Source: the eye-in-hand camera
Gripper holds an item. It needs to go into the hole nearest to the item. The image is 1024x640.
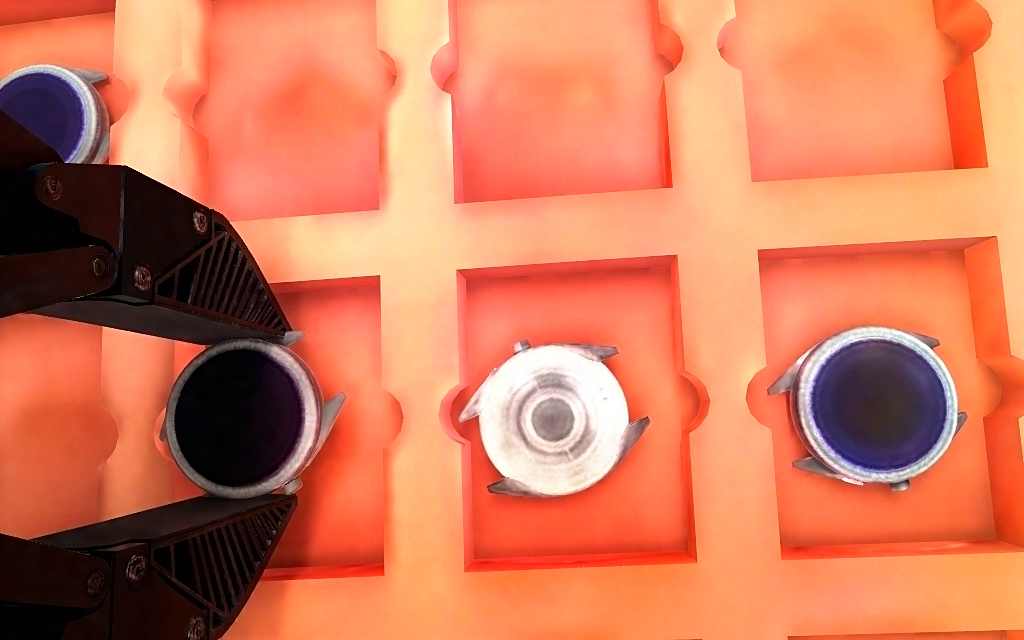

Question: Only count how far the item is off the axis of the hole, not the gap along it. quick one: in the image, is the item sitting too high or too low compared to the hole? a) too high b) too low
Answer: a
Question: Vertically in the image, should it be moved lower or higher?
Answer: Lower
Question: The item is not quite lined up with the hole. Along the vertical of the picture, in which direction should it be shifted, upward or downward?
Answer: Downward
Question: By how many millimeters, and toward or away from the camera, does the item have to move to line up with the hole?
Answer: 5 mm toward the camera.
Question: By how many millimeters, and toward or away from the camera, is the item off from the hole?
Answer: 5 mm away from the camera.
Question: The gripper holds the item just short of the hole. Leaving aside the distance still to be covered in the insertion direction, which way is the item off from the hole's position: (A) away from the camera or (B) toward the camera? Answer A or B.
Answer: A
